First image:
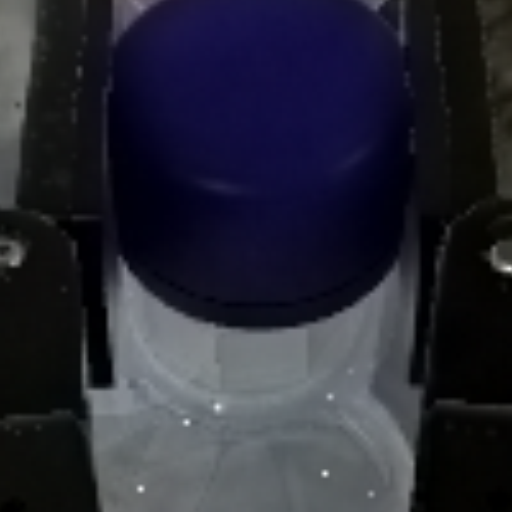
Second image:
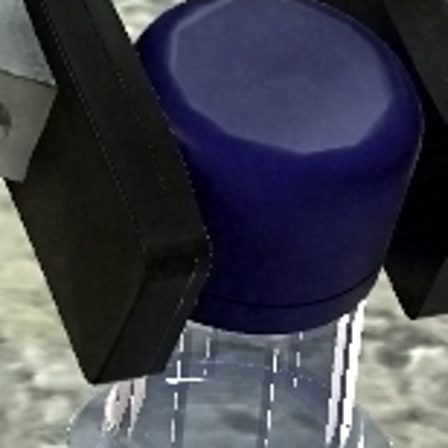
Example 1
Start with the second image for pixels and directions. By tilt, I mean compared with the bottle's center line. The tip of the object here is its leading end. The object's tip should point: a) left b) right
b

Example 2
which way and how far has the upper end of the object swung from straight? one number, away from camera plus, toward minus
-14°

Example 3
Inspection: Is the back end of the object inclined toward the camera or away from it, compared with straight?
The back end is inclined 14° toward the camera.

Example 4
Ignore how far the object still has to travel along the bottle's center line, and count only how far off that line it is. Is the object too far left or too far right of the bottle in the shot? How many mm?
Left, 2 mm

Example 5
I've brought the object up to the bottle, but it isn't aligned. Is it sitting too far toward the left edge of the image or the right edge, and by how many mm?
The left edge, 2 mm

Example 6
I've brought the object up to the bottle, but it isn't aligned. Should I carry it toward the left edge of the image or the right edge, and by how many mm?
The right edge, 2 mm
